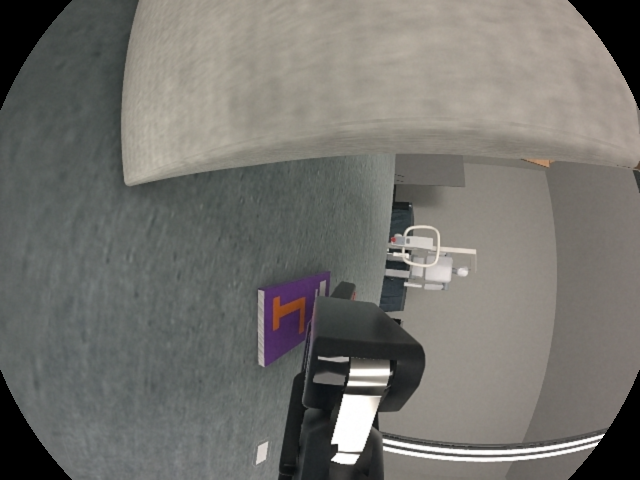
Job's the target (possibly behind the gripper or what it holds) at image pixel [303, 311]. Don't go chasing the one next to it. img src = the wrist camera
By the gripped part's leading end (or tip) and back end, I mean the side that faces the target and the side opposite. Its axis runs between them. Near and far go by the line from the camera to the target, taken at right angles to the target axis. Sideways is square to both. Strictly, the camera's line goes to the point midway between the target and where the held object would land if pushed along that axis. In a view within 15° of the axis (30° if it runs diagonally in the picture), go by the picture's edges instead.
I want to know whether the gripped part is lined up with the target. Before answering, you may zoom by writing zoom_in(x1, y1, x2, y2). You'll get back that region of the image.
zoom_in(200, 230, 410, 440)
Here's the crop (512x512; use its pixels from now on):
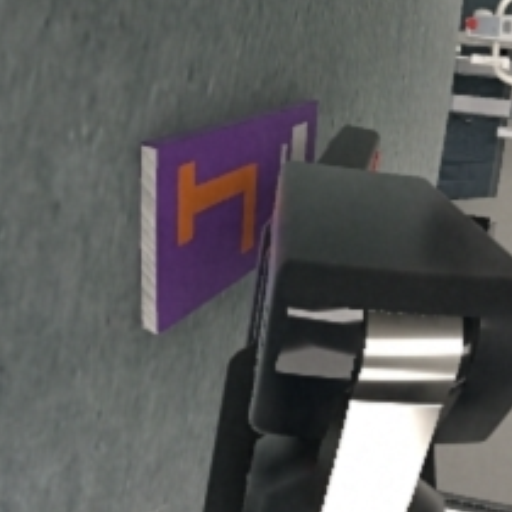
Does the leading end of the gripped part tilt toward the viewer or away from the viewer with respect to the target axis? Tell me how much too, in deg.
13° toward
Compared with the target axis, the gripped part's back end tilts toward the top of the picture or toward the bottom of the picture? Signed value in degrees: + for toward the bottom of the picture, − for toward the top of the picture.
1
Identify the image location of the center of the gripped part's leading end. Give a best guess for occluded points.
[298, 234]
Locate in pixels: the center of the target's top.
[252, 199]
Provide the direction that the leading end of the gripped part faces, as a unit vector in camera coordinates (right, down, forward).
[-0.95, -0.18, 0.24]
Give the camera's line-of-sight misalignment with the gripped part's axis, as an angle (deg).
81
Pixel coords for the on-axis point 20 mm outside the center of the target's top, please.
[301, 211]
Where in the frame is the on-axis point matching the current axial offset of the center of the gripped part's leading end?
[297, 210]
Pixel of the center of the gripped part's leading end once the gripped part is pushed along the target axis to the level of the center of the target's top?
[253, 223]
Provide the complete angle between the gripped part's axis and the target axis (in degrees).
13
